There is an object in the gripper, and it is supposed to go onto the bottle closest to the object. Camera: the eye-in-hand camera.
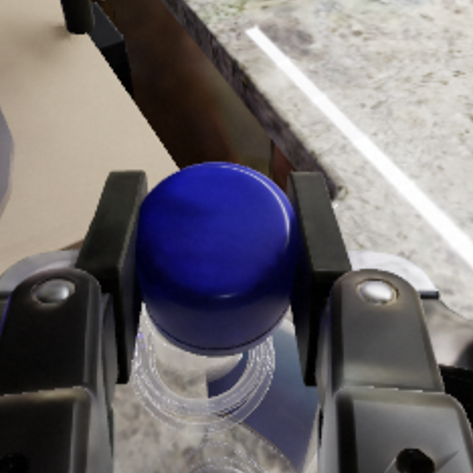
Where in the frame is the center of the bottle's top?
x=196, y=302
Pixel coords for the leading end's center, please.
x=217, y=282
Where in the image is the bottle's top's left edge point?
x=137, y=307
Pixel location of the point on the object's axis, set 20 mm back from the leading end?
x=215, y=232
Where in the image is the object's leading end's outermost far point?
x=212, y=218
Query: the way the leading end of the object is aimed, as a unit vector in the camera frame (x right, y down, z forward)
[0.00, 0.64, 0.77]
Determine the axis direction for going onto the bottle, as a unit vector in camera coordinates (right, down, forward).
[0.00, 0.71, 0.71]
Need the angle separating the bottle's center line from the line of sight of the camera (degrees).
30 deg
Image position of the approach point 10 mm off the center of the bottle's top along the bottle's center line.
x=194, y=277
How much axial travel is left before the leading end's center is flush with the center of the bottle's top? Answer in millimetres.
8.1 mm
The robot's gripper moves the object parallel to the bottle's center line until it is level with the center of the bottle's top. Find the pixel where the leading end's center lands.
x=218, y=302
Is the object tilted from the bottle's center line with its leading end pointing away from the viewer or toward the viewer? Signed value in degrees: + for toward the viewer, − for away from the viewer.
-5
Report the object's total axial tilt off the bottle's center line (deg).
5 deg
